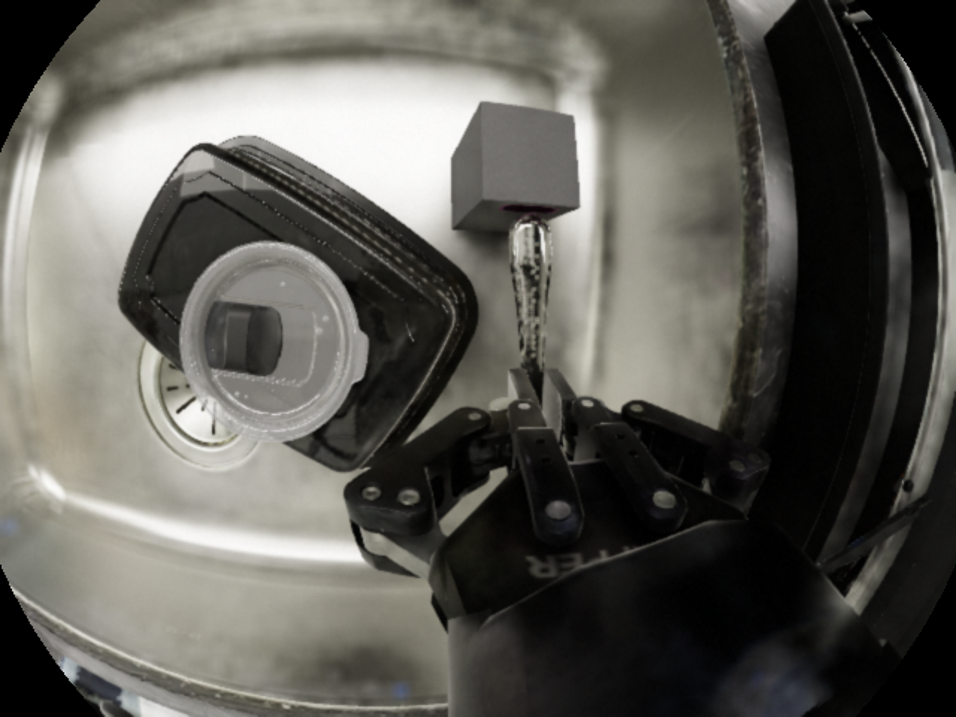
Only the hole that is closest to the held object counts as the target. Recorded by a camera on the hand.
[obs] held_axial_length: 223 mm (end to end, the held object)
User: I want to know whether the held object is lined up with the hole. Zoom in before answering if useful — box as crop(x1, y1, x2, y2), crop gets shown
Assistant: crop(400, 140, 620, 360)
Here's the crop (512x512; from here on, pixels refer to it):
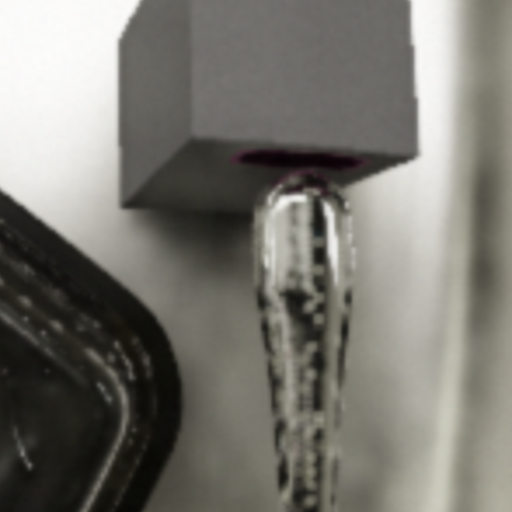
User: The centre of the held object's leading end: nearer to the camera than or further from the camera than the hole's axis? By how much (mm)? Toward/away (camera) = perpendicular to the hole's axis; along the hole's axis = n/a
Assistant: Unclear from this view: somewhere between 1.0 mm further and 15.0 mm further. I'd look again from closer, or from another side.
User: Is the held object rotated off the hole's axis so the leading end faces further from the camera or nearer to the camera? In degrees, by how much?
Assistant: nearer, 0.3°
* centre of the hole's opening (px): (301, 160)
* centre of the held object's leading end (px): (301, 172)
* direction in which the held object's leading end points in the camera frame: [-0.03, -0.98, -0.20]
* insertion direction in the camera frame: [-0.02, -0.98, -0.19]
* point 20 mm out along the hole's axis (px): (303, 259)
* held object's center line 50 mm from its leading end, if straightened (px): (305, 419)
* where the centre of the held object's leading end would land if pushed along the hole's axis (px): (301, 164)
